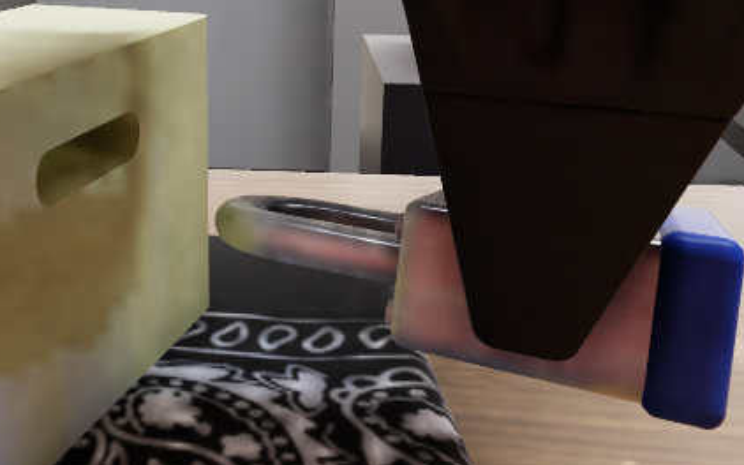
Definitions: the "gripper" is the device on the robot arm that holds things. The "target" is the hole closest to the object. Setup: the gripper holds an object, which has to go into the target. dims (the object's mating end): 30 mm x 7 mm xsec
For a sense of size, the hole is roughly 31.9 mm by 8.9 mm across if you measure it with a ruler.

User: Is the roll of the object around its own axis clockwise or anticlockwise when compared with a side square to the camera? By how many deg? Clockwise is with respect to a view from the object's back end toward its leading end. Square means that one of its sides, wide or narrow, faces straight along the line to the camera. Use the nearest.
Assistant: 9 deg anticlockwise

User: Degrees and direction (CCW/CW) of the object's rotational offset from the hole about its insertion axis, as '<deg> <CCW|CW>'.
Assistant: 14 CW

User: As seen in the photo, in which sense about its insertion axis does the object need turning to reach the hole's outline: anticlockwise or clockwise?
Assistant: anticlockwise

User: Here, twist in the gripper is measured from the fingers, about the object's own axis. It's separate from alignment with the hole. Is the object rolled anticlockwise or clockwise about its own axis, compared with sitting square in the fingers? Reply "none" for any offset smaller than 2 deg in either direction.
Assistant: clockwise

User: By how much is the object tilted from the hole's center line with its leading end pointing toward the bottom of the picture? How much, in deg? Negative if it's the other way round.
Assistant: -1

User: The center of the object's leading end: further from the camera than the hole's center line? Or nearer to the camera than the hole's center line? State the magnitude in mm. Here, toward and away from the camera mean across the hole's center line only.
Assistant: 13.3 mm further

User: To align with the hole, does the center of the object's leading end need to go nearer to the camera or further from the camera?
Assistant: nearer

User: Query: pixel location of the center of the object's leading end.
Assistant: (222, 213)

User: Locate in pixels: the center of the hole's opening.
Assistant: (92, 155)

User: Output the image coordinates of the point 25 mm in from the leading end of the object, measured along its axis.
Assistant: (371, 241)

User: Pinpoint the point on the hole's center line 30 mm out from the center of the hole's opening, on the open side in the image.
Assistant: (266, 180)

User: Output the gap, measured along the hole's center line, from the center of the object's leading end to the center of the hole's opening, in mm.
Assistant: 18.5

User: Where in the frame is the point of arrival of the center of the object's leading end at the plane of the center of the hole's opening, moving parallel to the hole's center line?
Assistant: (125, 197)

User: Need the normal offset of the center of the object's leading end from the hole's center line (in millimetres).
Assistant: 14.7

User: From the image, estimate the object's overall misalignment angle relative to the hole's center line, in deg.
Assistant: 1
